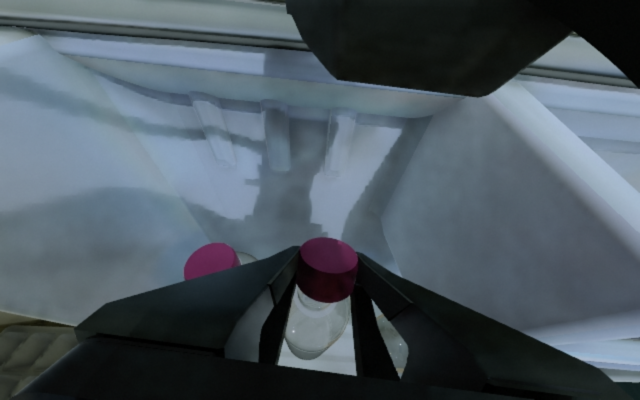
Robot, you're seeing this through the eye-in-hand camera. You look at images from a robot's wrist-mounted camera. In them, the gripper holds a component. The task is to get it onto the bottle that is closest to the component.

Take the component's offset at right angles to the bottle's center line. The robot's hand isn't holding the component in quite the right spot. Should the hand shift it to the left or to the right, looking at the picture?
It should shift it to the left.
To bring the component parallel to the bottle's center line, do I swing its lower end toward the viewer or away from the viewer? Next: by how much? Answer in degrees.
27 degrees away
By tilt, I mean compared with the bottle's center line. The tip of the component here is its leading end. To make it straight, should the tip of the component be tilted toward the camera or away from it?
The tip should be tilted 27° away from the camera.
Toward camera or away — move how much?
4.5 mm away from the camera.
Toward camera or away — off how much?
4.5 mm toward the camera.
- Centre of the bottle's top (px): [316, 286]
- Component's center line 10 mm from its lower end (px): [327, 262]
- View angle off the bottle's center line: 18 degrees
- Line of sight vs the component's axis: 48 degrees
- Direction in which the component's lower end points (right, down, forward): [-0.13, 0.93, 0.34]
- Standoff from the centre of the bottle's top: 28.1 mm
